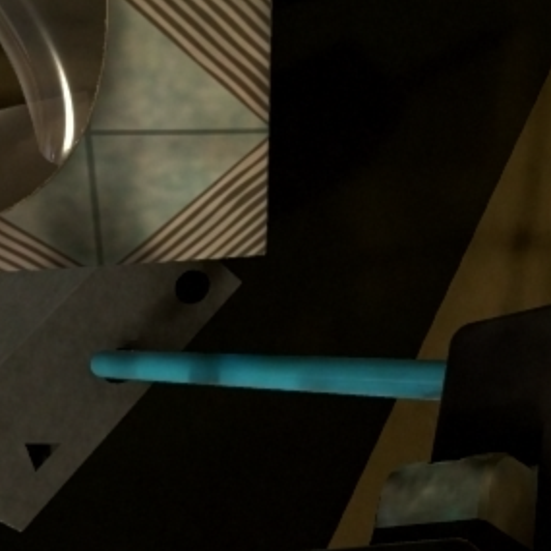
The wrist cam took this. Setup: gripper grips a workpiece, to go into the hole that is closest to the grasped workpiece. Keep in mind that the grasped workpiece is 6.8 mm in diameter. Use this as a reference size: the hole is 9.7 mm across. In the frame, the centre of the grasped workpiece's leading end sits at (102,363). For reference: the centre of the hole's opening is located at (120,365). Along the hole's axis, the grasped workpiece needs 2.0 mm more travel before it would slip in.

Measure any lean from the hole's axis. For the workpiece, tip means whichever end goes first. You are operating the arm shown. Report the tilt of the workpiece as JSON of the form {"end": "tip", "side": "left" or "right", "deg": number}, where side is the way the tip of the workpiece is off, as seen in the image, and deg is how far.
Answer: {"end": "tip", "side": "left", "deg": 12}
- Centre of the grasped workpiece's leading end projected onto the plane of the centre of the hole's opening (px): (99,361)
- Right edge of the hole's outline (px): (139,360)
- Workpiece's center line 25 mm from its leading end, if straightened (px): (137,393)
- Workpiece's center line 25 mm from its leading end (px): (156,366)
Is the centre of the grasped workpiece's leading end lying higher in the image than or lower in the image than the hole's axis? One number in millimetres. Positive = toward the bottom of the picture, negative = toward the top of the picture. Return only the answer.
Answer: -3
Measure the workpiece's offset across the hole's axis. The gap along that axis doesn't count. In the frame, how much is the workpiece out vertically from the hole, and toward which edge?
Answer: 3 mm, toward the top edge
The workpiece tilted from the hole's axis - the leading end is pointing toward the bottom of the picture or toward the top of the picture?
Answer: Down
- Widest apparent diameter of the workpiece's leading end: 28 px
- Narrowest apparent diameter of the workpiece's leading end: 25 px
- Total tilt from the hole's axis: 16°
